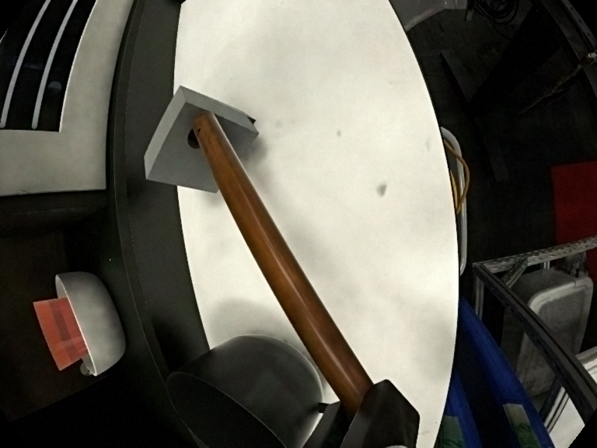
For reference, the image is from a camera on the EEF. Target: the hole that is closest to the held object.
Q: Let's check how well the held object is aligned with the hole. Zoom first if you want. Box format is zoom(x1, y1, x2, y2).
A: zoom(130, 50, 260, 180)
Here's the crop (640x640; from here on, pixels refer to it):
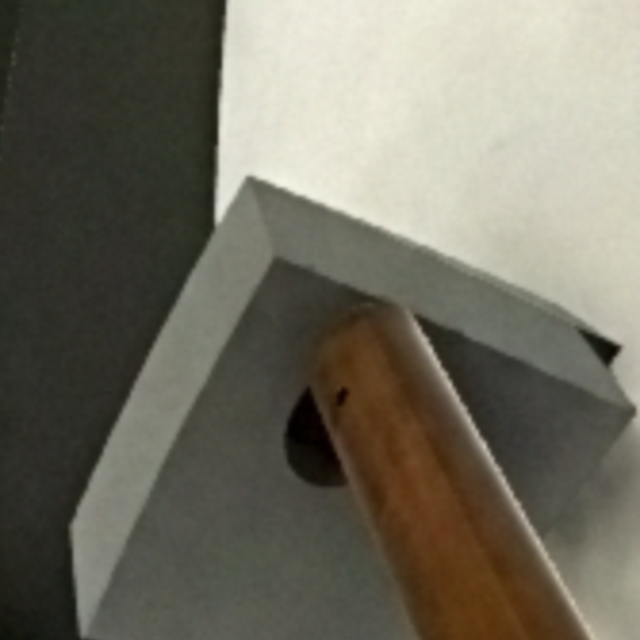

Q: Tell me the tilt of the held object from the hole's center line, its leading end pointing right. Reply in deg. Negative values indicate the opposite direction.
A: -1

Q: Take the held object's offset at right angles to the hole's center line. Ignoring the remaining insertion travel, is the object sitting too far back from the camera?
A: No.

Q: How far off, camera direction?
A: 10.6 mm too close to the camera.

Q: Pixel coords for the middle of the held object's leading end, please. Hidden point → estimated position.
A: [360, 350]

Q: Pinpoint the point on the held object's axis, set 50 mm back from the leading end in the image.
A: [479, 589]

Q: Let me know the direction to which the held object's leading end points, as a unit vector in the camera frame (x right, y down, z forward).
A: [-0.50, -0.75, 0.44]

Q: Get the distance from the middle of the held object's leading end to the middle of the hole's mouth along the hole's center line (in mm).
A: 1.4 mm

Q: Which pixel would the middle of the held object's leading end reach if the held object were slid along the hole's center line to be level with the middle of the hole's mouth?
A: [358, 345]

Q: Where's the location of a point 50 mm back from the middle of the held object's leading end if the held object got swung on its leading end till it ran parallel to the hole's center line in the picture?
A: [470, 594]
